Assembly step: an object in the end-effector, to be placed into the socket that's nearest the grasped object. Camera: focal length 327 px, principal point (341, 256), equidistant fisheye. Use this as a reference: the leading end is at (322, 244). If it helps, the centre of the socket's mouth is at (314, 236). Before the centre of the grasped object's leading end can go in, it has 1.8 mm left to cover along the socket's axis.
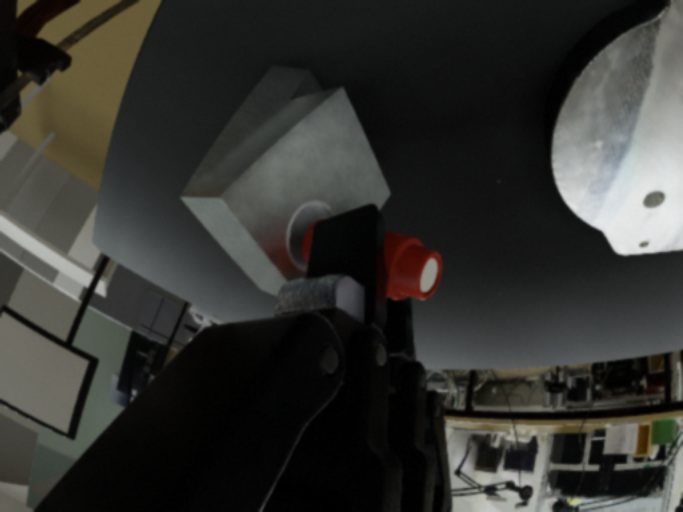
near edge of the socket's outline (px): (289, 232)
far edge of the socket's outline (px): (335, 240)
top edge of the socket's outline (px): (320, 204)
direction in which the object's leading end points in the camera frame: [-0.71, -0.22, 0.67]
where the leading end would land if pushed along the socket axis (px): (318, 243)
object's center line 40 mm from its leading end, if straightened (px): (423, 263)
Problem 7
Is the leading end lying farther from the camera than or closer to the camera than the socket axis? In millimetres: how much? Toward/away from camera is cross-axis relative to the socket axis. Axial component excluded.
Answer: farther, 2.8 mm
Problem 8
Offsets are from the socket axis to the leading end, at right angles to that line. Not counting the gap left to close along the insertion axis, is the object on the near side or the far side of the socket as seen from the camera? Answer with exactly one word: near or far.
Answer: far
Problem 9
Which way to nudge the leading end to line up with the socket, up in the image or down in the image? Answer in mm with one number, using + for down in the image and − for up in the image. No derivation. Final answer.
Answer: -2.1
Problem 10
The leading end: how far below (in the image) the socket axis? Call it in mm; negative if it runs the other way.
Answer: 2.1
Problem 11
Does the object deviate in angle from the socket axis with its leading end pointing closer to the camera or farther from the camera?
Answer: farther
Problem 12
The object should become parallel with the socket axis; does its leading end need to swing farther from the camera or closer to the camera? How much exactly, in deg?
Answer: closer, 2 degrees
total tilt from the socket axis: 4 degrees
